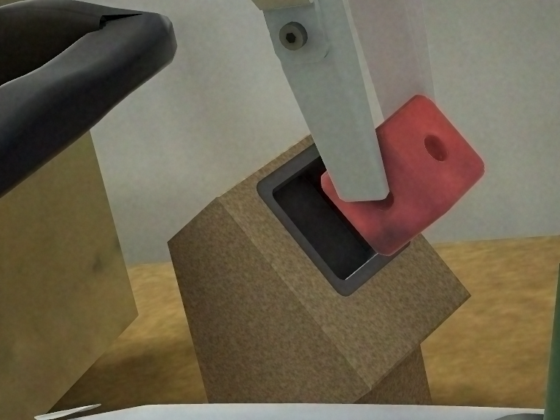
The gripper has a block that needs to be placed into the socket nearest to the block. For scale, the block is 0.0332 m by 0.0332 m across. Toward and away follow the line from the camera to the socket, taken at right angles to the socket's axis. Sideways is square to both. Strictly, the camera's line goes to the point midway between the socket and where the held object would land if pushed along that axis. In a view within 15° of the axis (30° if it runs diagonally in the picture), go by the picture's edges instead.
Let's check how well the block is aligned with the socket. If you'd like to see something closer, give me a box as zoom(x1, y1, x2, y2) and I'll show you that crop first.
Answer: zoom(230, 50, 520, 340)
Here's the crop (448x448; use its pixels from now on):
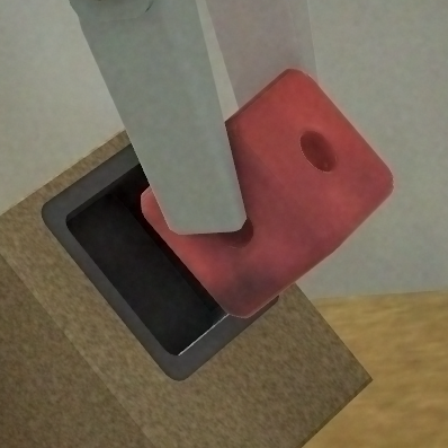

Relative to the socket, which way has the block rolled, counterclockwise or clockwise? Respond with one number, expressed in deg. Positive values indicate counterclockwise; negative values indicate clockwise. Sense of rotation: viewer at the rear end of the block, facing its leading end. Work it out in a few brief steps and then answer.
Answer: Across its leading end, its midline runs from (166, 174) to (268, 293)
Matched to the socket, that would run from (168, 173) to (266, 295)
So it's rolled about 3° counterclockwise
Answer: 3

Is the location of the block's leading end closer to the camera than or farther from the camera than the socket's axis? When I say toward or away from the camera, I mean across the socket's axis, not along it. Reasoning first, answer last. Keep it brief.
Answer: Leading end at (217, 234), socket at (163, 254)
Gap along the axis ≈ 13.4 mm
Pushed straight in, it lands at (179, 265)
Its miss has a component of 4.9 px farther from the camera
Scale that way ≈ 3.1 px/mm
Offset = 4.9 / 3.1 = 1.6 mm
Answer: farther

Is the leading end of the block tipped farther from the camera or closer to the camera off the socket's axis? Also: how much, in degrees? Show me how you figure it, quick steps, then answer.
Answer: If it were straight, the block would be seen about 51° from end-on
It's seen about 52° from end-on
Its rear end leans 52 - 51 = 1° farther from the camera, so its leading end points closer to the camera
Answer: 1° closer

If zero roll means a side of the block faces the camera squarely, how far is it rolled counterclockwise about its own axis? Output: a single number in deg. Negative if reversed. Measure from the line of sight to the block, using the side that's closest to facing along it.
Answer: 2

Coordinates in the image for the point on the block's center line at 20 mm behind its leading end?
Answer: (278, 184)

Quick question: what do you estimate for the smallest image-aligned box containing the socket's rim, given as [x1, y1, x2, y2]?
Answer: [60, 152, 261, 360]

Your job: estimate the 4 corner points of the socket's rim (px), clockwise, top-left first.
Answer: (60, 219), (153, 152), (261, 287), (173, 360)

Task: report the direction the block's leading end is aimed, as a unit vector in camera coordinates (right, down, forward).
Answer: [-0.58, 0.50, 0.65]

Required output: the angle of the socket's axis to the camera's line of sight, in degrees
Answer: 50

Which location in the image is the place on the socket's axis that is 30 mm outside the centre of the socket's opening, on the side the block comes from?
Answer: (250, 181)

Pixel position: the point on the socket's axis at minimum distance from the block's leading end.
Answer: (201, 222)

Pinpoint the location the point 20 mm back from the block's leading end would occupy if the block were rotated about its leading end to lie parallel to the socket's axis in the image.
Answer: (276, 185)
